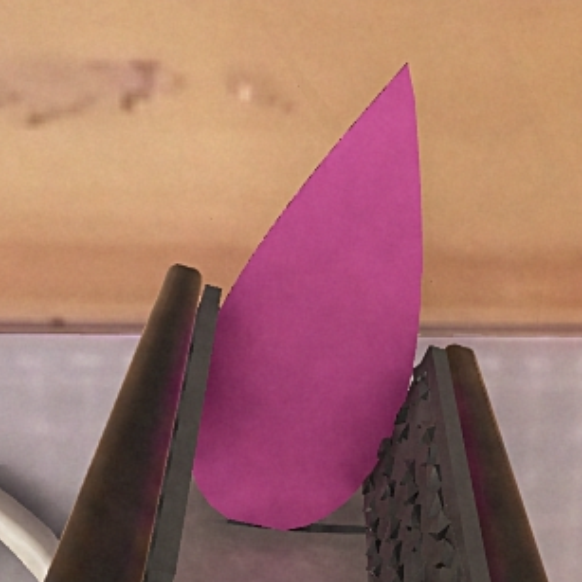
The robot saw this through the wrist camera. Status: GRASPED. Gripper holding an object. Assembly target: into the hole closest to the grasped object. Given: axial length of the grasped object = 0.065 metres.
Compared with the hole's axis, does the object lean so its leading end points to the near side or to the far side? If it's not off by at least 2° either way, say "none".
Far side
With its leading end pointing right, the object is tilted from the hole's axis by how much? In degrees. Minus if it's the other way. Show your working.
Leading end at [256, 523]
50 mm back along its center line: [364, 198]
If it were straight, that would be at [268, 171]
The difference has a component of 97.2 px right
At about 9.07 px/mm, that's 97.2 / 9.07 = 10.7 mm
Its tail end leans asin(10.7 / 50) = 12° that way, so its leading end points left
Answer: -12
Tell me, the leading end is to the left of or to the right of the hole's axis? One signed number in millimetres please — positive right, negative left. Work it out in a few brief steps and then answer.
Leading end at [256, 523], hole at [320, 528]
Gap along the axis ≈ 2.6 mm
Pushed straight in, it lands at [255, 538]
Its miss has a component of 64.5 px left
Scale that way ≈ 7.0 px/mm
Offset = 64.5 / 7.0 = 9.2 mm
Answer: -9.2
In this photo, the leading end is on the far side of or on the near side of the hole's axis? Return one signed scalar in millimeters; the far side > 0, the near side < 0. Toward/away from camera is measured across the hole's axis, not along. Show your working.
Leading end at [256, 523], hole at [320, 528]
Gap along the axis ≈ 2.6 mm
Pushed straight in, it lands at [255, 538]
Its miss has a component of 13.5 px to the near side
Scale that way ≈ 4.42 px/mm
Offset = 13.5 / 4.42 = 3.1 mm
Answer: -3.1
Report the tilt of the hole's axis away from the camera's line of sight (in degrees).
51°
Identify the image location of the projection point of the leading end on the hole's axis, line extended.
[321, 514]
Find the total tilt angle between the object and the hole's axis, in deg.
13°
